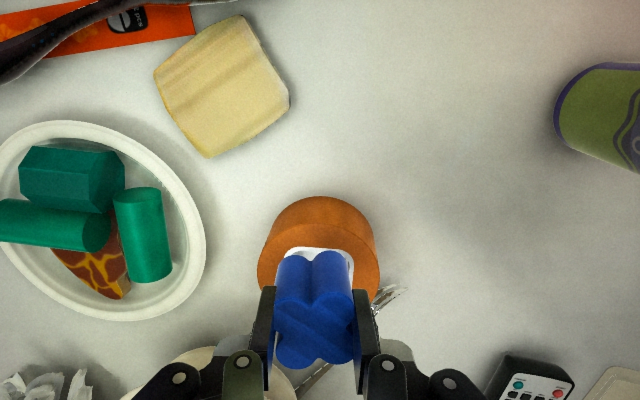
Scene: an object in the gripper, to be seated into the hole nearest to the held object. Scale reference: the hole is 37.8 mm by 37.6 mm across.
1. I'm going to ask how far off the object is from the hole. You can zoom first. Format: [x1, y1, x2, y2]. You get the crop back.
[270, 130, 520, 380]
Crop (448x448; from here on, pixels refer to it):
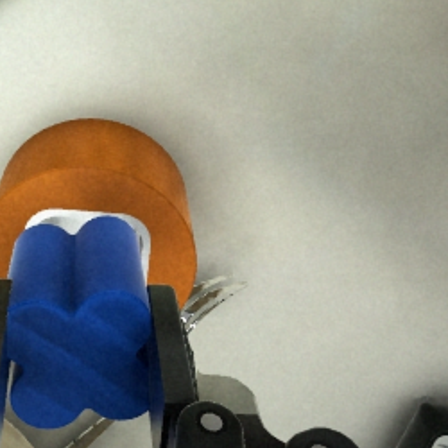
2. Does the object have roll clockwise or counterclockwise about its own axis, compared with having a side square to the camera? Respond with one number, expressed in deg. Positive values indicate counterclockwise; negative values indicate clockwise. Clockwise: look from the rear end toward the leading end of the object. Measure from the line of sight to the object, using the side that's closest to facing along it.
9
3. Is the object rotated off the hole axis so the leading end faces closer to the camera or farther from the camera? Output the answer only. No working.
farther
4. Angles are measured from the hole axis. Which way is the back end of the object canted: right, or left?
It's canted right.
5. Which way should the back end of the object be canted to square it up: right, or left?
It should be canted left.
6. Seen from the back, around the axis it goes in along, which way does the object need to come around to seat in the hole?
Clockwise
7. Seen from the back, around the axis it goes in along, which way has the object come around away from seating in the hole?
Counterclockwise
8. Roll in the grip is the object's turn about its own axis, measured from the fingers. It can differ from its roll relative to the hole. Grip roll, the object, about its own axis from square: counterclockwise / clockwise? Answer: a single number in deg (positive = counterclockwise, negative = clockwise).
11
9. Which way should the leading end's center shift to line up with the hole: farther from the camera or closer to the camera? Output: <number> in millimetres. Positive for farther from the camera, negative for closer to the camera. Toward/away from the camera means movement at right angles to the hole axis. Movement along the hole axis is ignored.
16.1
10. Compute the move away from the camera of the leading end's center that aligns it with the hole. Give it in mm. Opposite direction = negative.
16.1
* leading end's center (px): [79, 274]
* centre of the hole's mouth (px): [85, 265]
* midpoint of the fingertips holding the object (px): [80, 312]
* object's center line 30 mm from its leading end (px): [79, 339]
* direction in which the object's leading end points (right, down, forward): [-0.01, -0.30, 0.95]
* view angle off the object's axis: 31°
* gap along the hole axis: 27.3 mm
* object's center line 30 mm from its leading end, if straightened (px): [70, 347]
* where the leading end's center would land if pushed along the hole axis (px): [86, 224]
